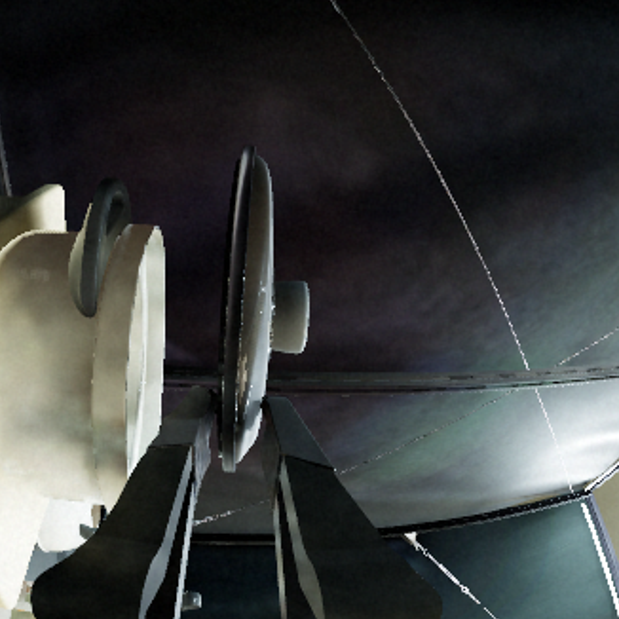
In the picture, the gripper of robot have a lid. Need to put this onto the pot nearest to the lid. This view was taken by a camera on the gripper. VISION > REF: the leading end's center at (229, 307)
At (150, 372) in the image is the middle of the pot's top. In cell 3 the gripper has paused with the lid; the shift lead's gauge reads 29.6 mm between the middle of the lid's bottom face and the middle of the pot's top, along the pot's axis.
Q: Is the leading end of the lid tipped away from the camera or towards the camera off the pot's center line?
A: away

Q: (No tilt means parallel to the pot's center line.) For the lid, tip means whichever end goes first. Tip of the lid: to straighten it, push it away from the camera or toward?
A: Toward

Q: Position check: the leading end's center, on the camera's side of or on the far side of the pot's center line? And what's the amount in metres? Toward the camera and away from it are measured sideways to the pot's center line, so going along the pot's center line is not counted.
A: Hard to tell from this view: probably between 0.021 m to the camera's side and 0.003 m to the far side. A closer look or another angle would help.

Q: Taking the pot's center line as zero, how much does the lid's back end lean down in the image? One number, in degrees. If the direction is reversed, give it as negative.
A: 1

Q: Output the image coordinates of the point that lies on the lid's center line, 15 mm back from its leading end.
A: (269, 310)

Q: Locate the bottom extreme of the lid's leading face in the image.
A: (221, 453)

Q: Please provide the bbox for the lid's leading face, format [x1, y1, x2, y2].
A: [217, 159, 239, 456]

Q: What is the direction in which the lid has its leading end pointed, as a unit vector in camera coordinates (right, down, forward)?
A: [-1.00, -0.06, -0.04]

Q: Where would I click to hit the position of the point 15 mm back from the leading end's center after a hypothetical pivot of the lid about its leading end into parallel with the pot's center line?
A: (269, 310)

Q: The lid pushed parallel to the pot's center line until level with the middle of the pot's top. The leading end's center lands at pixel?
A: (151, 302)
